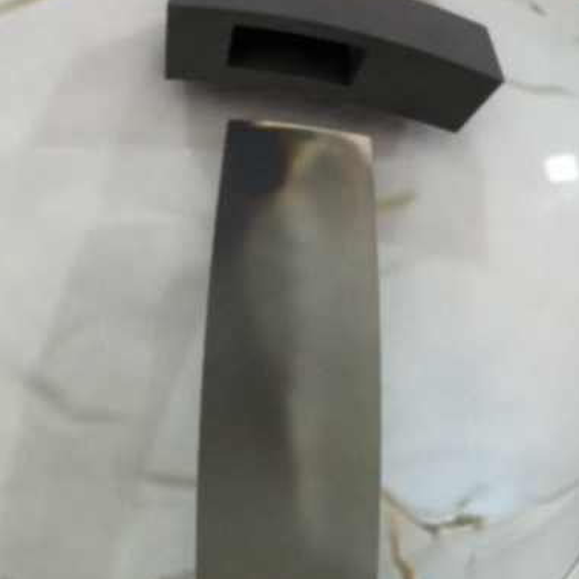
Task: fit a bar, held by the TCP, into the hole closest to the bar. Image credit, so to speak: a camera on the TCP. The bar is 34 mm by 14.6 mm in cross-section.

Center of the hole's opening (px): (295, 55)
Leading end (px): (295, 143)
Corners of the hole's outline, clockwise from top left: (233, 24), (369, 49), (350, 86), (225, 66)
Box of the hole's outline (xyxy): [225, 24, 369, 86]
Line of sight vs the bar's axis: 47 degrees
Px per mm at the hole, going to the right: 3.8
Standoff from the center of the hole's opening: 27.9 mm
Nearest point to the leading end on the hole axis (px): (293, 124)
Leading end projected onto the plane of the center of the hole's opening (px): (298, 75)
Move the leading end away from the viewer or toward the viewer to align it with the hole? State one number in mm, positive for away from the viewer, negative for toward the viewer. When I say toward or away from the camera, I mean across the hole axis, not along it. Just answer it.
-7.8
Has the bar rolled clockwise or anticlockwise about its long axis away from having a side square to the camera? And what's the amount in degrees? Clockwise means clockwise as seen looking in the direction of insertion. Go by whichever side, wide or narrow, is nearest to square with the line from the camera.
8 degrees clockwise
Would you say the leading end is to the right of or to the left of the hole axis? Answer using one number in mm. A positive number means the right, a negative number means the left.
0.8
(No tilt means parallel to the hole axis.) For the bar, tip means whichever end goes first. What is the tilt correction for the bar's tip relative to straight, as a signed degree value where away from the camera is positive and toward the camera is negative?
-2°
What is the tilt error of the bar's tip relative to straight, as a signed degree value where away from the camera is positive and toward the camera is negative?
+2°
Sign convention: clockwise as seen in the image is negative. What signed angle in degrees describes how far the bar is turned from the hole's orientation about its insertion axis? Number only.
4
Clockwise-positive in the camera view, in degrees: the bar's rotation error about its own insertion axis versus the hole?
-4°
